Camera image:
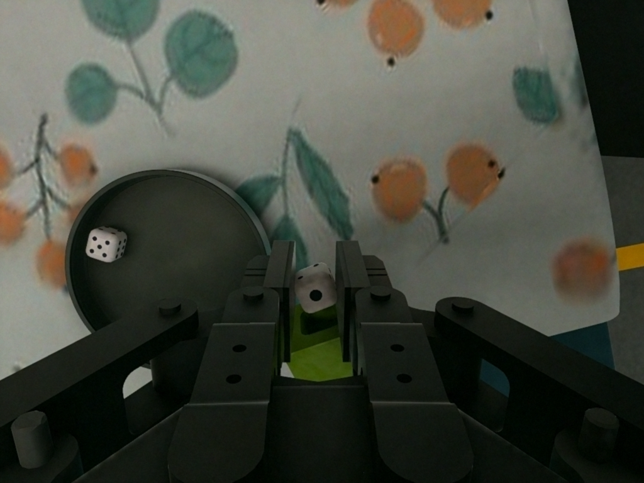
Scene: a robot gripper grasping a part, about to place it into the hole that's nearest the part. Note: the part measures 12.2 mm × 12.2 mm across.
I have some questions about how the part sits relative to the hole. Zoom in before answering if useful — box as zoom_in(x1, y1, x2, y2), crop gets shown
zoom_in(300, 260, 400, 360)
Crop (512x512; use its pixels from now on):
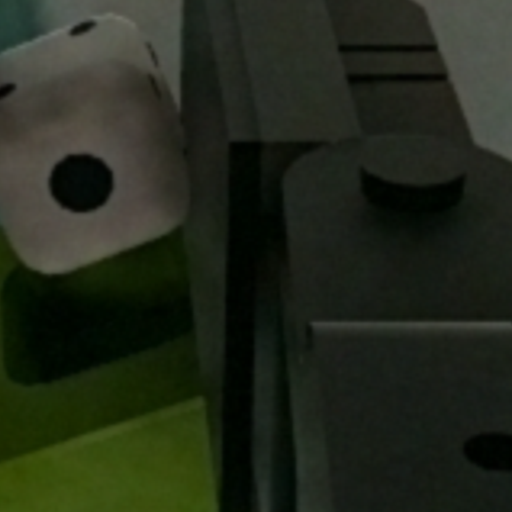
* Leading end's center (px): [118, 223]
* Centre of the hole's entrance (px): [101, 295]
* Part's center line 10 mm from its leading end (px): [56, 89]
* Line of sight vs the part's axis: 66°
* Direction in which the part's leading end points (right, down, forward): [0.39, 0.87, 0.30]
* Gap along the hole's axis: 0.64 cm
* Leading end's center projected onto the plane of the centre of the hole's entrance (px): [153, 299]

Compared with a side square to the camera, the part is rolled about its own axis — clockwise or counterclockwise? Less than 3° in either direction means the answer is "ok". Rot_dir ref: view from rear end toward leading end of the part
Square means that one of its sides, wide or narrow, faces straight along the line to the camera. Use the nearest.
Clockwise

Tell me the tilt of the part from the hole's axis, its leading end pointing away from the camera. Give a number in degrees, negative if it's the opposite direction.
-10

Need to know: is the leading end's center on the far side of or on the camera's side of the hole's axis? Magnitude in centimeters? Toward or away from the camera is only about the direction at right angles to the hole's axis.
0.28 cm to the camera's side

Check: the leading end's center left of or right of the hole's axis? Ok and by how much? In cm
0.29 cm right

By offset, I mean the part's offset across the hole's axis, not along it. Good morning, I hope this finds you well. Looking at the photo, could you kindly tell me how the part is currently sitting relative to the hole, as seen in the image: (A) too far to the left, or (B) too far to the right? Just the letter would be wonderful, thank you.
B

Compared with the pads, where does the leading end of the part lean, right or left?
Right
